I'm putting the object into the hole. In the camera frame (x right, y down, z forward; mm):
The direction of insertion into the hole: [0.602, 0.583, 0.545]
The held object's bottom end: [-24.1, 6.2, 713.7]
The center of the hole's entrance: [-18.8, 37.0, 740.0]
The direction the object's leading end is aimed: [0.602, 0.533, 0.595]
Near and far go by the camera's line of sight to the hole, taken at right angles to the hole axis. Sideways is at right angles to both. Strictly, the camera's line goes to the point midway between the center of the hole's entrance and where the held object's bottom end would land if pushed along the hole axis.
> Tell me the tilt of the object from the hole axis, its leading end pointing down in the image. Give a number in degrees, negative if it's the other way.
-2
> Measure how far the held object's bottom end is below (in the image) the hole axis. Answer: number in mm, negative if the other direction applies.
-18
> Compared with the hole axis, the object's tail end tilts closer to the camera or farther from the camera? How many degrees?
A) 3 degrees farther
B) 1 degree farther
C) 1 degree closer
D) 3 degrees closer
D
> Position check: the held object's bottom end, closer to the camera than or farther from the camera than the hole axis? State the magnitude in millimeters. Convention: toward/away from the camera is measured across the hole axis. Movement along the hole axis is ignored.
closer, 9 mm
